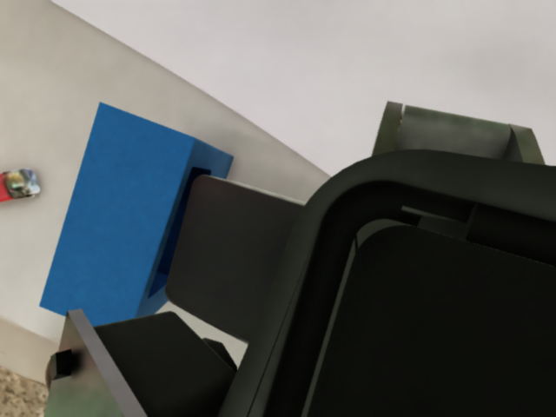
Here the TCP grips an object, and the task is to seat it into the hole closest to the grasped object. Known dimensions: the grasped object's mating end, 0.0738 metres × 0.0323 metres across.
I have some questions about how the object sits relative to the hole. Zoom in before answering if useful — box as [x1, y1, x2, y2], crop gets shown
[70, 120, 340, 390]
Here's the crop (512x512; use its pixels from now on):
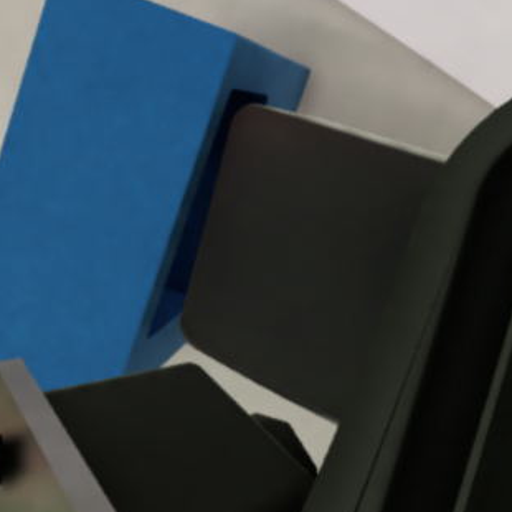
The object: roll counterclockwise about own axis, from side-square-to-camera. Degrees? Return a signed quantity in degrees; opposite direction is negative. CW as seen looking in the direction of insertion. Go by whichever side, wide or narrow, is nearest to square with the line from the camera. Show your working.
Across its leading end, its midline runs from (211, 316) to (265, 113)
Square to the camera, that would run from (189, 320) to (282, 121)
So it's rolled about 18° counterclockwise
Answer: 18
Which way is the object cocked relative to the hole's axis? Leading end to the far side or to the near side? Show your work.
If it were straight, the object would be seen about 75° from end-on
It's seen about 56° from end-on
Its tail end leans 75 - 56 = 19° to the near side, so its leading end points to the far side
Answer: Far side
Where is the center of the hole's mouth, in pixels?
(212, 207)
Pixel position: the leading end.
(237, 217)
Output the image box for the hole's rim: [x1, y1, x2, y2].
[145, 88, 269, 341]
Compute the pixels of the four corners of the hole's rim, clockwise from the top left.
(231, 88), (269, 95), (198, 299), (145, 341)
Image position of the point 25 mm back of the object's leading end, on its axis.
(304, 244)
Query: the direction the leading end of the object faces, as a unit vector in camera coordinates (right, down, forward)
[-0.89, -0.29, 0.34]
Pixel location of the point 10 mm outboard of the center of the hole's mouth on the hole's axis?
(242, 219)
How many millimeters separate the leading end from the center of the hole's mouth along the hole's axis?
8.5 mm
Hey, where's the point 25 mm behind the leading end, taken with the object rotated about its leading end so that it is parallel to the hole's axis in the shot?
(312, 245)
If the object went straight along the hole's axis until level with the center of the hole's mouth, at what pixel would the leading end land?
(212, 207)
